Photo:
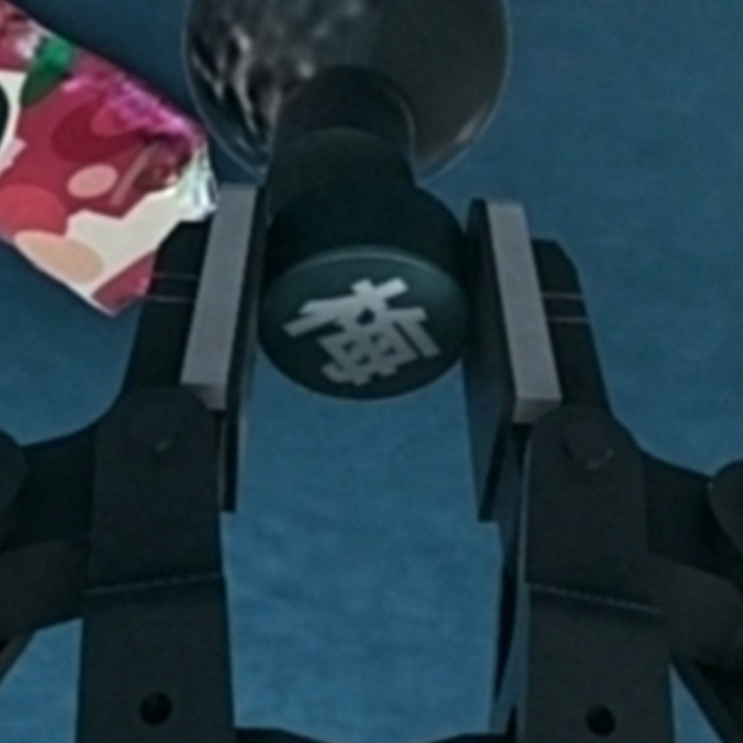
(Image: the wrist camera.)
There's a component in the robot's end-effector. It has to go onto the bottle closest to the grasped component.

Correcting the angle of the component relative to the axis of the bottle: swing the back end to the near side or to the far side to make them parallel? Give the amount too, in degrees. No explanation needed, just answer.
near side, 6.2°

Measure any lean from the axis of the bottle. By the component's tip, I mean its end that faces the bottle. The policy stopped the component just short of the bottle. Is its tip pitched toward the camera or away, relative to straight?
Its tip is pitched toward the camera.

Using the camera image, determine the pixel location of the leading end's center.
(364, 252)

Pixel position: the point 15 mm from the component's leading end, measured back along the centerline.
(364, 332)

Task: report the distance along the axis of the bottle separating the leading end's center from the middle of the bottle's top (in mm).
14.3 mm

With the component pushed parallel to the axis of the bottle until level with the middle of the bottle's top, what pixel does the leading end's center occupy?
(365, 195)

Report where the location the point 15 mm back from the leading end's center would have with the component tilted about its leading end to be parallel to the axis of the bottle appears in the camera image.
(363, 323)
